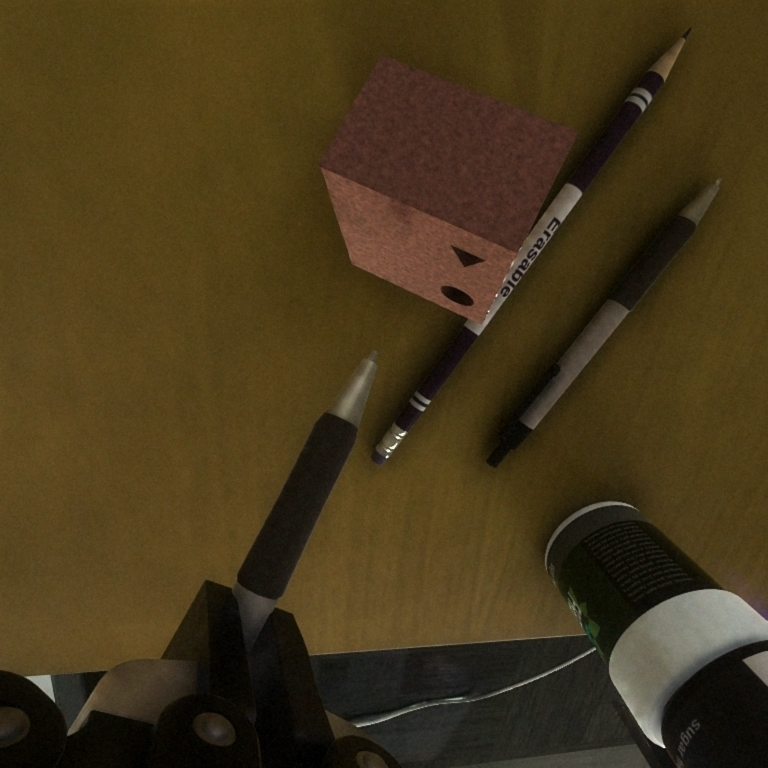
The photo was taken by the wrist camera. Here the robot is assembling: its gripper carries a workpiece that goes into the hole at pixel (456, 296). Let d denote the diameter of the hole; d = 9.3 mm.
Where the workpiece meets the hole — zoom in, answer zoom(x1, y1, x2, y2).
zoom(220, 160, 520, 460)
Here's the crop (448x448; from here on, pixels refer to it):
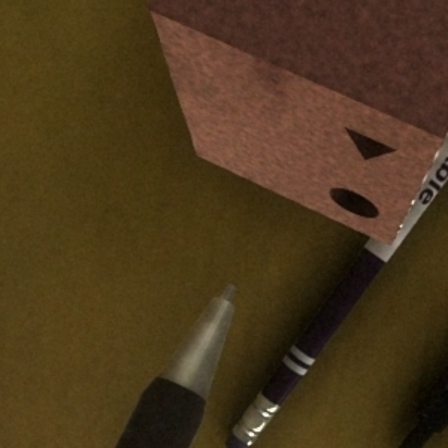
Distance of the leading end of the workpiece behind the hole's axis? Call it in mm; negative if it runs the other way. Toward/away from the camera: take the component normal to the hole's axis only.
-5.3
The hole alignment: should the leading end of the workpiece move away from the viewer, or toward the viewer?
Away
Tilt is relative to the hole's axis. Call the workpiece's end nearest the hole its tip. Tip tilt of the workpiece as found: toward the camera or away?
As found, the tip is tilted 8.9° away from the camera.
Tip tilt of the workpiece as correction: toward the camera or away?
As correction, the tip should be tilted 8.9° toward the camera.
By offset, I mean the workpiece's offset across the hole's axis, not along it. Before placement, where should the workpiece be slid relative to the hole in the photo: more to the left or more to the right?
It should be slid more to the right.
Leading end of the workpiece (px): [232, 285]
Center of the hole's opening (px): [353, 203]
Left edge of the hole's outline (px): [329, 190]
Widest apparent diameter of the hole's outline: 55 px
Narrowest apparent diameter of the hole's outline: 20 px
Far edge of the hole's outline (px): [348, 211]
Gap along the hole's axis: 23.4 mm
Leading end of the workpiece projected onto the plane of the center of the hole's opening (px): [298, 161]
